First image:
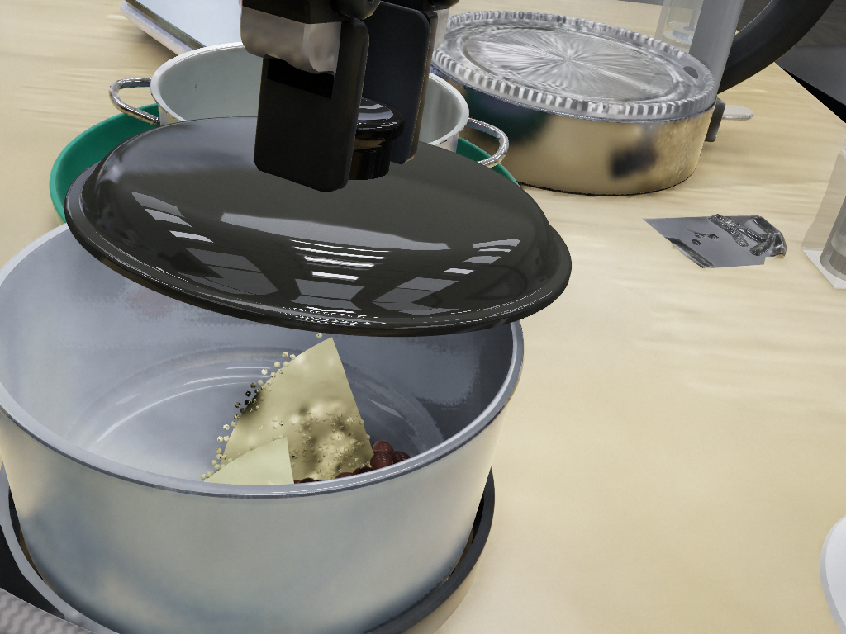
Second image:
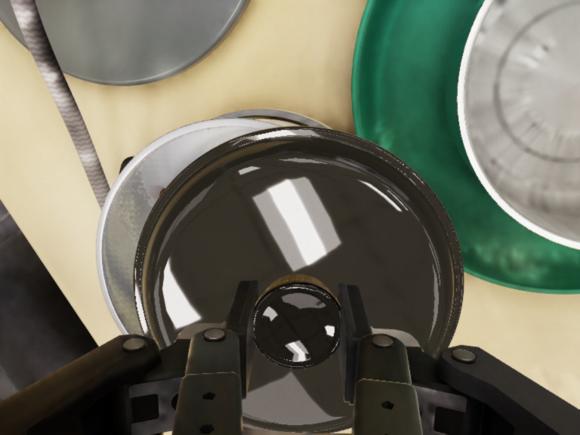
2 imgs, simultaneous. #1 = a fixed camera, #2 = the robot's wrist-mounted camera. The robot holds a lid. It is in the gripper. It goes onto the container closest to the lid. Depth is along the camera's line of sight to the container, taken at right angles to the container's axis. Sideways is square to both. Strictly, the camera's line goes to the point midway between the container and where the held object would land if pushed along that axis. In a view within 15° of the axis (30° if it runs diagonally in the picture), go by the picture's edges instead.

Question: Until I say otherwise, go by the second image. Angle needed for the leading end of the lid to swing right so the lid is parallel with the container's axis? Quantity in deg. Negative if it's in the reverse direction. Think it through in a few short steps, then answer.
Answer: Leading end at (297, 292)
20 mm back along its center line: (297, 316)
If it were straight, that would be at (289, 316)
The difference has a component of 6.8 px right
At about 3.02 px/mm, that's 6.8 / 3.02 = 2.3 mm
Its back end leans asin(2.3 / 20) = 7° that way, so its leading end points left
Answer: 7

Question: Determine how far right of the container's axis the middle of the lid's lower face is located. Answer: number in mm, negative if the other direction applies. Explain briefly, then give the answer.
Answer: Leading end at (297, 292), container at (237, 274)
Gap along the axis ≈ 12.1 mm
Pushed straight on, it lands at (301, 279)
Its miss has a component of 59.6 px right
Scale that way ≈ 2.5 px/mm
Offset = 59.6 / 2.5 = 23.8 mm
Answer: 23.8

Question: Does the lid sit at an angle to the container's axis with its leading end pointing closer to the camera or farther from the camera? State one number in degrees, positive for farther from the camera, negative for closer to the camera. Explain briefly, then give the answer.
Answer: Leading end at (297, 292)
20 mm back along its center line: (297, 316)
If it were straight, that would be at (289, 316)
The difference has a component of 4.2 px closer to the camera
At about 2.71 px/mm, that's 4.2 / 2.71 = 1.5 mm
Its back end leans asin(1.5 / 20) = 4° that way, so its leading end points farther from the camera
Answer: 4
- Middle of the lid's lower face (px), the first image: (328, 220)
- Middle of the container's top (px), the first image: (263, 305)
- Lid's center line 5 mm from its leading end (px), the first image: (330, 200)
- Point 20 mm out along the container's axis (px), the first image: (266, 229)
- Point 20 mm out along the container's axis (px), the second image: (223, 294)
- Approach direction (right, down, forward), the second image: [0.15, -0.26, 0.95]
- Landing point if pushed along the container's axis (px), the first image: (325, 262)

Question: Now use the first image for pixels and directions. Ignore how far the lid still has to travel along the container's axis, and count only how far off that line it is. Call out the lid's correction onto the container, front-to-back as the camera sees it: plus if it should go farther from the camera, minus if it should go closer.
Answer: -21.7 mm

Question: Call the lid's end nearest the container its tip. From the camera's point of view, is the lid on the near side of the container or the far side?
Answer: The far side.
